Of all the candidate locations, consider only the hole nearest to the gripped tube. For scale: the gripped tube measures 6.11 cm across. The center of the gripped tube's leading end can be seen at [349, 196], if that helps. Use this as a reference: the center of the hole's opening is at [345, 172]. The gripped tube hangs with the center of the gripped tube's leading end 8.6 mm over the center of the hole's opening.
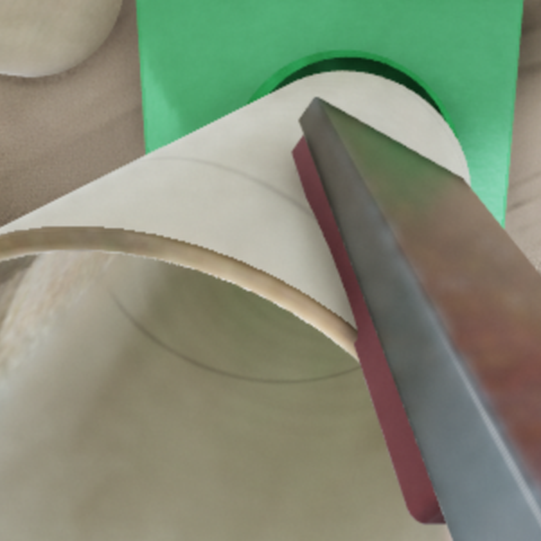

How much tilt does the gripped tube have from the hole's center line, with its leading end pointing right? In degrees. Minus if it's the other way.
7
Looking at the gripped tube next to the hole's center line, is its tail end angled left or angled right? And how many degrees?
Left, 7°
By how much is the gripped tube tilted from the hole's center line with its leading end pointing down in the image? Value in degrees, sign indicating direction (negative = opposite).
-11
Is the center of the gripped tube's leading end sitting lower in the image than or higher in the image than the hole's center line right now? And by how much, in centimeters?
Lower, 0.53 cm
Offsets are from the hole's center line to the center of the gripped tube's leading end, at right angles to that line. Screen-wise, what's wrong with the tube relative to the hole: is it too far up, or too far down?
It's too far down on the screen.
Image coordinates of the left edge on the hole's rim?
[229, 172]
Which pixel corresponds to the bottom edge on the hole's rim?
[347, 284]
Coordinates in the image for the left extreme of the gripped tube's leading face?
[233, 191]
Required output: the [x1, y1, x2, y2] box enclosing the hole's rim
[229, 49, 462, 284]
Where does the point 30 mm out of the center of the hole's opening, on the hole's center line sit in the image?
[335, 185]
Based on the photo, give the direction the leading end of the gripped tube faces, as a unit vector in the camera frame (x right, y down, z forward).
[0.14, -0.41, 0.90]
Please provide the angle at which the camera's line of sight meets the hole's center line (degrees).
7°
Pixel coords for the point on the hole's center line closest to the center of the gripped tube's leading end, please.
[343, 175]
